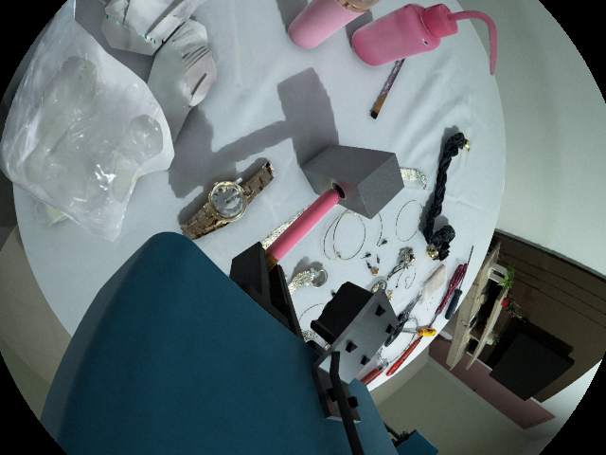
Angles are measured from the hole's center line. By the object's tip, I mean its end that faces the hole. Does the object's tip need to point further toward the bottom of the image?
Yes

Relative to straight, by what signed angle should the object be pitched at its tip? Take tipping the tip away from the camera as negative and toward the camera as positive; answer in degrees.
+8°
